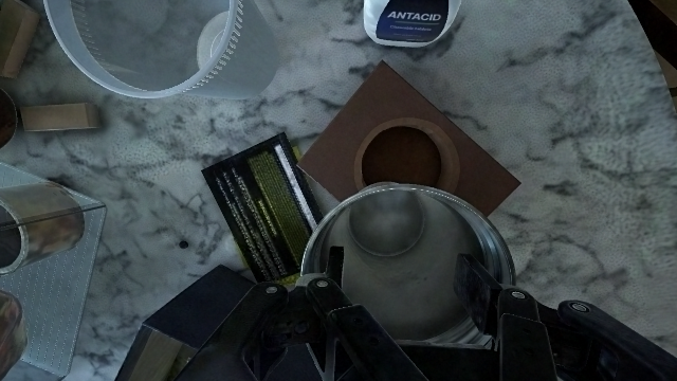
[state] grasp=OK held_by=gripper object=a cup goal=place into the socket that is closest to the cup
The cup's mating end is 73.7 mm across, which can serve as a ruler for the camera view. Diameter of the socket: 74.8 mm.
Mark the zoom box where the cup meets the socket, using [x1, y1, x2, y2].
[240, 80, 520, 360]
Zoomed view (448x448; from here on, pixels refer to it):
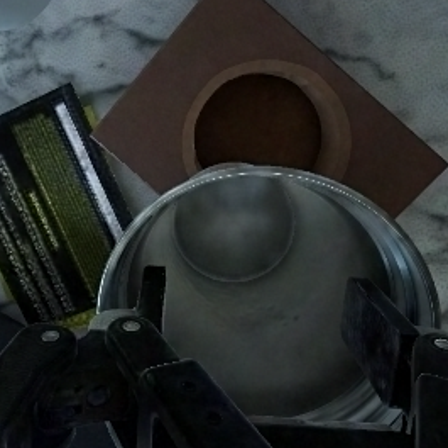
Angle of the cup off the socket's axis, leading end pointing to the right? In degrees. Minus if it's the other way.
-1
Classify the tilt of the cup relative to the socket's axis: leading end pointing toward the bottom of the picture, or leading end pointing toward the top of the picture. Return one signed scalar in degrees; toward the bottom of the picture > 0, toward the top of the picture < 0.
0
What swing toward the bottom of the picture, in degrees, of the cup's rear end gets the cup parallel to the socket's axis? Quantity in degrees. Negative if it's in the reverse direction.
0
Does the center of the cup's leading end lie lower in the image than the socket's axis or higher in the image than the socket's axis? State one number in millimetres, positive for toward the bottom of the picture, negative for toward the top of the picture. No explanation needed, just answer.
40.9
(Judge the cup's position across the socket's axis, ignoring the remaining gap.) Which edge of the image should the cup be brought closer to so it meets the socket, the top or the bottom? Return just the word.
top
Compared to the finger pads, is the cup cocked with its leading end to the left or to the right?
right
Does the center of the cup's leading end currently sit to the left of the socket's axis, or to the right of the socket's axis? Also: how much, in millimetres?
left, 15.0 mm
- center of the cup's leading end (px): [233, 221]
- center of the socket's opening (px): [265, 144]
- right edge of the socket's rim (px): [340, 145]
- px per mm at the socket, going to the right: 2.0
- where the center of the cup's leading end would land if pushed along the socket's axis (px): [233, 221]
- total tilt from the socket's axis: 1°
